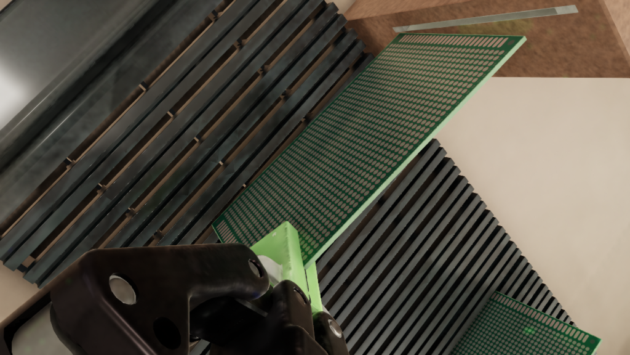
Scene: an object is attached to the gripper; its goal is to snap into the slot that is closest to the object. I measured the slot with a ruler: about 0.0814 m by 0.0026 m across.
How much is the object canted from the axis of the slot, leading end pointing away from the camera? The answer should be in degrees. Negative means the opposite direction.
-7
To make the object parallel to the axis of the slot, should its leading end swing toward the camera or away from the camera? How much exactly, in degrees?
away, 7°
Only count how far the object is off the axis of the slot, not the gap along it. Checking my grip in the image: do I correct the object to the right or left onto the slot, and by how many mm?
Right, 0.8 mm
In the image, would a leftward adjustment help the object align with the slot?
No
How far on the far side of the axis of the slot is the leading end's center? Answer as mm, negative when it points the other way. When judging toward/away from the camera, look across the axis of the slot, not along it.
-0.2
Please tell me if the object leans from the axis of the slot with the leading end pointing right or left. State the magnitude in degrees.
right, 4°
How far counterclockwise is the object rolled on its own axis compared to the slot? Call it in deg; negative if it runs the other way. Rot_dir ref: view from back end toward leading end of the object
2
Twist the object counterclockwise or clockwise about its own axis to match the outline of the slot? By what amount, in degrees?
clockwise, 2°
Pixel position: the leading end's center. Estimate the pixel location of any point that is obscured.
x=452, y=35
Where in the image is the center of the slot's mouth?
x=467, y=21
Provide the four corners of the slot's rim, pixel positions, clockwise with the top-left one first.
x=402, y=26, x=554, y=7, x=557, y=14, x=405, y=31
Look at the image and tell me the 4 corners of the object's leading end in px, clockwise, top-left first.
x=399, y=32, x=525, y=35, x=527, y=39, x=401, y=35
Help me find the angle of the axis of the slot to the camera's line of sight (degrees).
57°
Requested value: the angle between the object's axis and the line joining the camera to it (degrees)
66°
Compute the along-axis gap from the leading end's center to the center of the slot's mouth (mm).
8.8 mm
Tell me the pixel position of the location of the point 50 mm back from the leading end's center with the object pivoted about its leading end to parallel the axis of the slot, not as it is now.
x=373, y=129
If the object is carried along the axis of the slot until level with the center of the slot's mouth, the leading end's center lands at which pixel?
x=466, y=19
